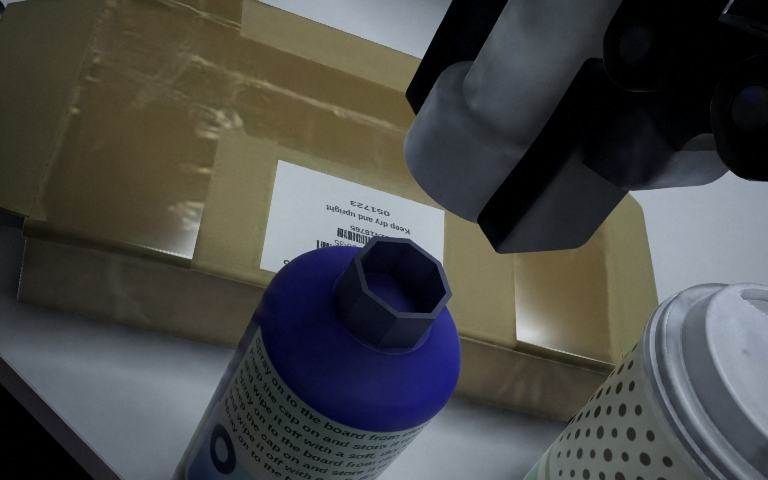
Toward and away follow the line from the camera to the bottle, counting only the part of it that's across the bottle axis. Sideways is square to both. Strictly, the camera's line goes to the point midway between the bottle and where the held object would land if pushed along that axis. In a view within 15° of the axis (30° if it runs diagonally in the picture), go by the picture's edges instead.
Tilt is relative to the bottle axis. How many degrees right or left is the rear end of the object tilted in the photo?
2.4° left.
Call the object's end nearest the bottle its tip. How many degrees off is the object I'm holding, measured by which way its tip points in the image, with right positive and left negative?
2.4°
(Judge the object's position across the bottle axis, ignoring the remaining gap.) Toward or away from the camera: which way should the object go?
Away from the camera
